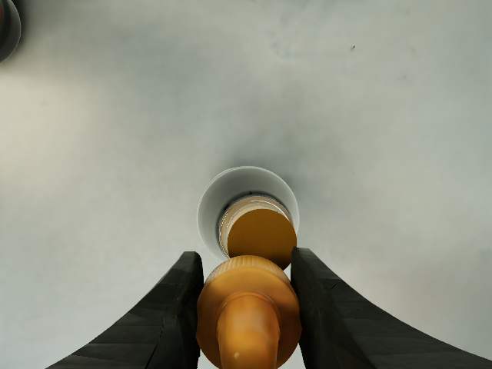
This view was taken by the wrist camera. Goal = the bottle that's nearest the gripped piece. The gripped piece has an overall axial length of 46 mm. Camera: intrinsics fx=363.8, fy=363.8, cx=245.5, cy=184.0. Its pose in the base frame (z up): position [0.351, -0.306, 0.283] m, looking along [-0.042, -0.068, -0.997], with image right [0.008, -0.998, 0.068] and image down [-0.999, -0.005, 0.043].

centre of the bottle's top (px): (262, 243)
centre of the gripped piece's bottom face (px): (247, 303)
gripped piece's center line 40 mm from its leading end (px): (248, 354)
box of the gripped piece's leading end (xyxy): [199, 254, 295, 352]
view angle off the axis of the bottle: 13°
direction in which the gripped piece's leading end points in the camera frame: [0.00, 0.05, 1.00]
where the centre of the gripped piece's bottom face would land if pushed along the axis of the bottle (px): (245, 289)
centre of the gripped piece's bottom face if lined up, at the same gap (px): (266, 252)

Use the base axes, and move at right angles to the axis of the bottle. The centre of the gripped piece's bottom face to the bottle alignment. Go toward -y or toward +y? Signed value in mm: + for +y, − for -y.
-6

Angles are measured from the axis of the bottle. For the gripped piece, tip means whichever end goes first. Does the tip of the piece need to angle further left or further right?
Further left

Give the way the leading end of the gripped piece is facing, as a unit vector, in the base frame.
[-0.09, -0.07, -0.99]

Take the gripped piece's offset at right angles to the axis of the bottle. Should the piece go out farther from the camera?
No

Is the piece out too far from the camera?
Yes

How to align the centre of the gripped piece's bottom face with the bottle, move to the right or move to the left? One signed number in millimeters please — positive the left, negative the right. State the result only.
-11

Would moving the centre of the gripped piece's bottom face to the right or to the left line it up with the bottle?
right

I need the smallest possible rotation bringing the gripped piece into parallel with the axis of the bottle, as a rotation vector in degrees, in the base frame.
[4, -5, 0]

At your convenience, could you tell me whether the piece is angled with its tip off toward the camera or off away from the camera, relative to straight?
Away

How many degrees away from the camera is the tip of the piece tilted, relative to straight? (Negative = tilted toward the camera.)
6°
